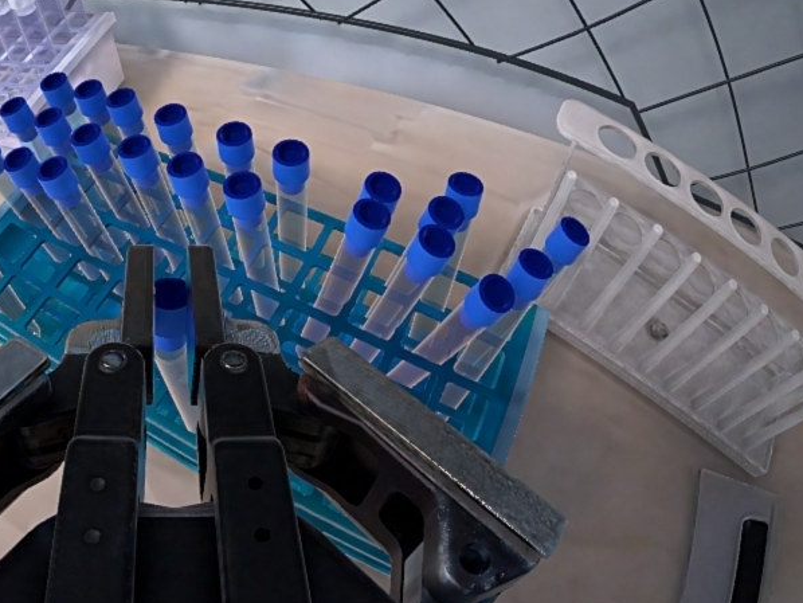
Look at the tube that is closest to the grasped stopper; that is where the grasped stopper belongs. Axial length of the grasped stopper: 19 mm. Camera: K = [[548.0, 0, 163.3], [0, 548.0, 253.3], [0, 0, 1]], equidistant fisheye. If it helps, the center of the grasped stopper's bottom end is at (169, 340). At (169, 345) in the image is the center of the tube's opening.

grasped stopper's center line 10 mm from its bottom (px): (169, 316)
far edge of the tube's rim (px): (164, 331)
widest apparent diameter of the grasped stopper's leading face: 34 px
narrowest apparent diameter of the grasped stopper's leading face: 25 px
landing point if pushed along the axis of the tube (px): (171, 346)
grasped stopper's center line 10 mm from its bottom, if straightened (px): (163, 325)
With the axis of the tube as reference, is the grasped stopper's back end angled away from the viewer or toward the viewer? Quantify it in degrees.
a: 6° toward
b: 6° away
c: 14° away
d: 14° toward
c
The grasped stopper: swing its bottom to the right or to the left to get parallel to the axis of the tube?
right
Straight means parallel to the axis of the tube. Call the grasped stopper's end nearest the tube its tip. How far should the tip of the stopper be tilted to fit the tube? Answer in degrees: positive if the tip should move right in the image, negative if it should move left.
+14°
